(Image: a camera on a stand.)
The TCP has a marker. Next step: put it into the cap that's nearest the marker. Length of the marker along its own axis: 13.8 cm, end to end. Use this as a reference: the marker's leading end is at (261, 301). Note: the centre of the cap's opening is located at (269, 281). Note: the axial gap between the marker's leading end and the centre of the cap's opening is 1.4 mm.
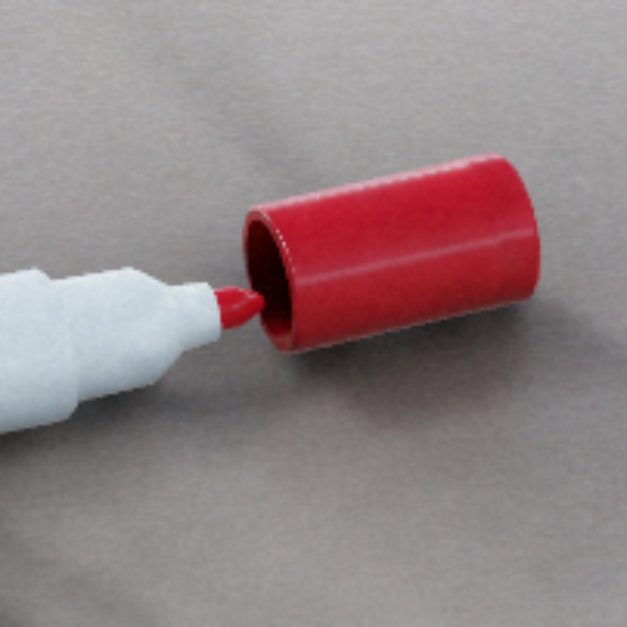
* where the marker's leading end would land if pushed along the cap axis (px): (273, 298)
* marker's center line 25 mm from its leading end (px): (44, 345)
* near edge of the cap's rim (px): (287, 276)

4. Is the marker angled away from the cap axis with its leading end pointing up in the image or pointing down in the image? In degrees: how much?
down, 1°

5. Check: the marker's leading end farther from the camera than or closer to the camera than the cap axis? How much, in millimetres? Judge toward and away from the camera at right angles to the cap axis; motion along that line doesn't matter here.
0 mm

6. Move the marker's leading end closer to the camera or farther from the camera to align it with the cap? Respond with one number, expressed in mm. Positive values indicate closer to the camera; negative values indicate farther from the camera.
0
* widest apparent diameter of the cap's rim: 126 px
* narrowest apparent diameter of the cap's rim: 37 px
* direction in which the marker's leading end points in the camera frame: [0.90, -0.20, 0.38]

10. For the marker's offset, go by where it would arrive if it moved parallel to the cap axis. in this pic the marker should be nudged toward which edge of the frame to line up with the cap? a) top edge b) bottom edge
a
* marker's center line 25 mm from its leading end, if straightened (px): (44, 351)
